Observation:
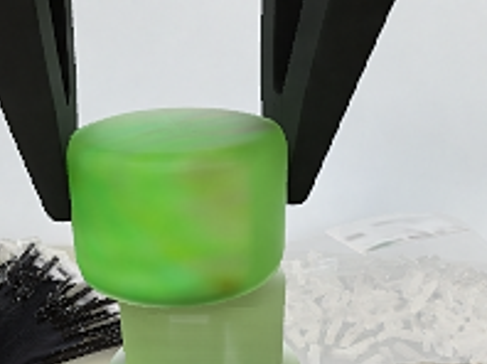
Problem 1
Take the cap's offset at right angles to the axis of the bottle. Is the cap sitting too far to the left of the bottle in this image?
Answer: Yes
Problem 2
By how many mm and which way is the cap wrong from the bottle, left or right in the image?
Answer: 2.9 mm left
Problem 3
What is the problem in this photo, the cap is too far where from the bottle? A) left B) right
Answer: A
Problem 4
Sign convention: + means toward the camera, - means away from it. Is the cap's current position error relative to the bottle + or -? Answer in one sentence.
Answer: The error is -.
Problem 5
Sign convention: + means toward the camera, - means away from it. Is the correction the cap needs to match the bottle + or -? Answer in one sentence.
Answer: The correction is +.
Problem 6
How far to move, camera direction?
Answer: 3.4 mm toward the camera.
